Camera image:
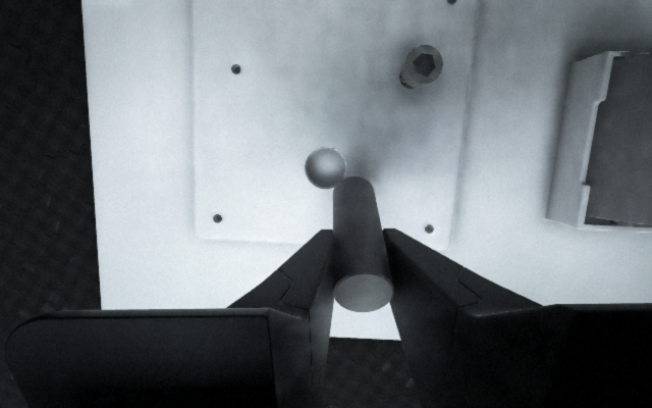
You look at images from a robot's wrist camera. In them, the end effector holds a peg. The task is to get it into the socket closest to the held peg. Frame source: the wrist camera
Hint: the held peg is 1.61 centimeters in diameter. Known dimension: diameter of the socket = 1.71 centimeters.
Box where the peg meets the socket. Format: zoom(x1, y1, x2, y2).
zoom(250, 90, 470, 310)
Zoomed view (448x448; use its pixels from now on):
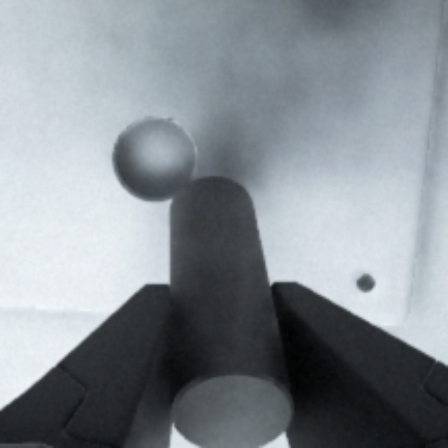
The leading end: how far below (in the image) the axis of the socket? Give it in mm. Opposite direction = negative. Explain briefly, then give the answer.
Leading end at [211, 211], socket at [155, 159]
Gap along the axis ≈ 10.9 mm
Pushed straight in, it lands at [207, 204]
Its miss has a component of 45.6 px toward the bottom of the picture
Scale that way ≈ 4.87 px/mm
Offset = 45.6 / 4.87 = 9.4 mm
Answer: 9.4
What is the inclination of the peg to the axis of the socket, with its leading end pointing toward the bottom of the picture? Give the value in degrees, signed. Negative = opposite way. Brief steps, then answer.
Leading end at [211, 211]
30 mm back along its center line: [222, 317]
If it were straight, that would be at [226, 238]
The difference has a component of 82.8 px toward the bottom of the picture
At about 6.5 px/mm, that's 82.8 / 6.5 = 12.7 mm
Its rear end leans asin(12.7 / 30) = 25° that way, so its leading end points toward the top of the picture
Answer: -25
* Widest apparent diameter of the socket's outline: 85 px
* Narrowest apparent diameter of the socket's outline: 83 px
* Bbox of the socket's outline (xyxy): [113, 116, 197, 200]
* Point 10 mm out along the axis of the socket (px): [154, 162]
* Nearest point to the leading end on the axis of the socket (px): [154, 162]
